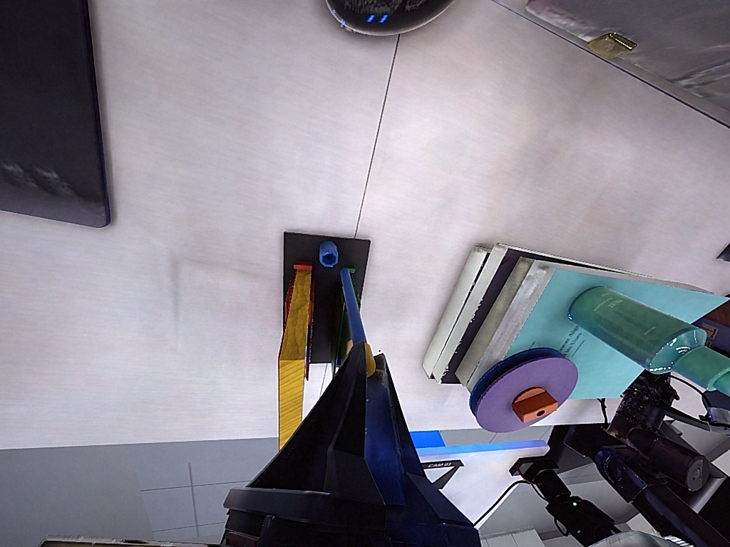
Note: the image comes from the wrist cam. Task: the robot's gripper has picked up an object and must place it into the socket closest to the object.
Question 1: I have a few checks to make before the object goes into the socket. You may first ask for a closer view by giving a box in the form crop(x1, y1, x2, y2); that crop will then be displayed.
crop(290, 230, 390, 330)
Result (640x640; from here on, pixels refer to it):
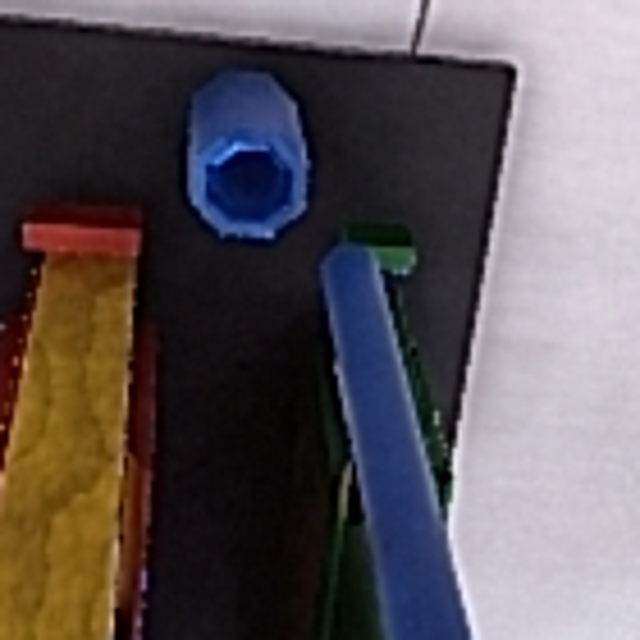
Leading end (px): (348, 262)
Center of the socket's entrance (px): (249, 184)
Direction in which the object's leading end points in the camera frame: [-0.17, -0.45, 0.88]
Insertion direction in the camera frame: [-0.18, -0.43, 0.88]
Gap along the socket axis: 1.3 mm
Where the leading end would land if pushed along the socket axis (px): (347, 259)
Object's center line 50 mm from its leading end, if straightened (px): (384, 419)
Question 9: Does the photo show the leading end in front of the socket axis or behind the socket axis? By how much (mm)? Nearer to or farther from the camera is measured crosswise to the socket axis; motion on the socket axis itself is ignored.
Behind, 15.8 mm
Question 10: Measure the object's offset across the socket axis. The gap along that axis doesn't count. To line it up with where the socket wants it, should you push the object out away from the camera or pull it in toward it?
Pull in
